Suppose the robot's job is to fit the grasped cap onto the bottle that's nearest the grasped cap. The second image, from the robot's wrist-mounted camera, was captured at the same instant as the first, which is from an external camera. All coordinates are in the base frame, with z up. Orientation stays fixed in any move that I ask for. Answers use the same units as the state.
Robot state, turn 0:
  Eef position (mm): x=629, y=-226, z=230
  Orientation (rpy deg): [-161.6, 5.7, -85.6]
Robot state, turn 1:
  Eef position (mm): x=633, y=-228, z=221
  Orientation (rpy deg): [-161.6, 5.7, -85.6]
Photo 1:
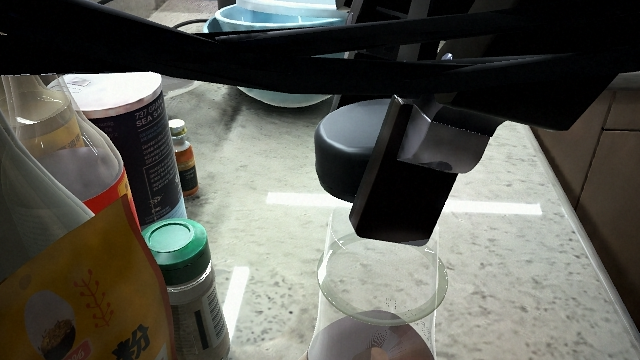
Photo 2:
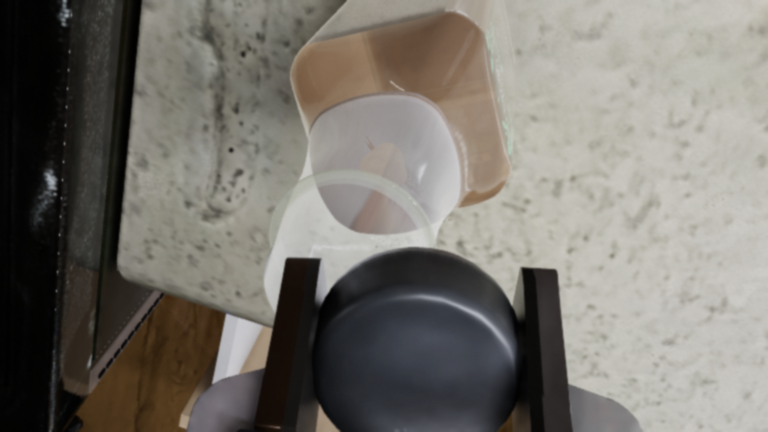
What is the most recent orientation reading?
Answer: [-161.6, 5.7, -85.6]
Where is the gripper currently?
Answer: x=633, y=-228, z=221
